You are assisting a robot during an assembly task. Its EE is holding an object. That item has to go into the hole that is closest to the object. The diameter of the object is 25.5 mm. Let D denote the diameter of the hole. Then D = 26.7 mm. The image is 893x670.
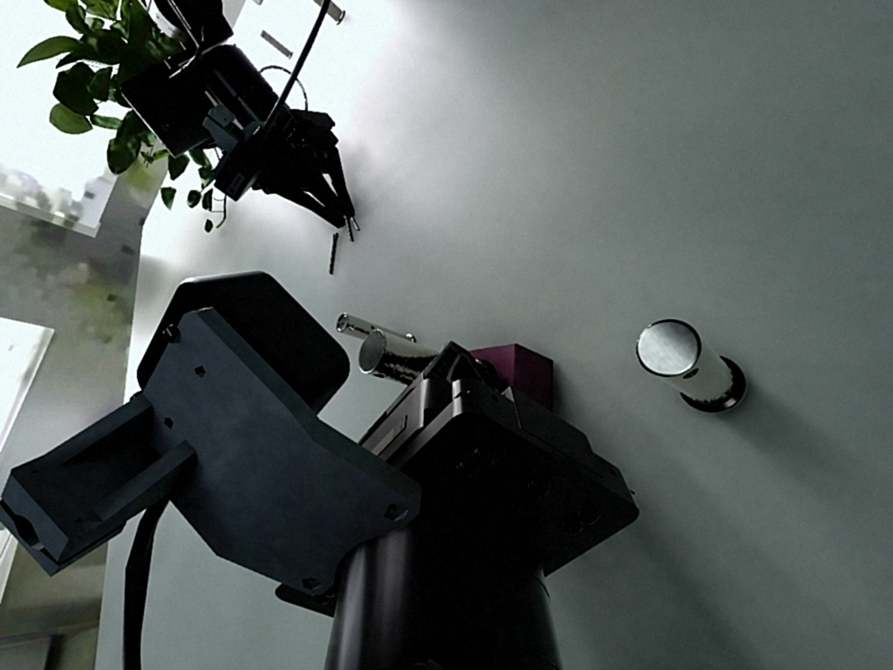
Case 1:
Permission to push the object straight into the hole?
Not yet. Swing the object's rear end 5 deg closer to the camera, pivoting on its leading end. Move the object 0.6 mm up in the image. Then guide it straight in.

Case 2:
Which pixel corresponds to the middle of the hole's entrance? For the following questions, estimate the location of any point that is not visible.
(477, 383)

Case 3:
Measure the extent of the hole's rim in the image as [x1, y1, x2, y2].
[458, 359, 497, 408]

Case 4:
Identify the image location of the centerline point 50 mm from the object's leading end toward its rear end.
(397, 359)

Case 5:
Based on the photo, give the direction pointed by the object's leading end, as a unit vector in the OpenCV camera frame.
[0.72, 0.29, 0.62]

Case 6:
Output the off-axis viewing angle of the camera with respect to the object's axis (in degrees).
46 deg

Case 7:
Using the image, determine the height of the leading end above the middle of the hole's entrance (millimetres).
3.7 mm

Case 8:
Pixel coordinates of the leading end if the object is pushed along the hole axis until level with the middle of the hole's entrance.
(477, 385)
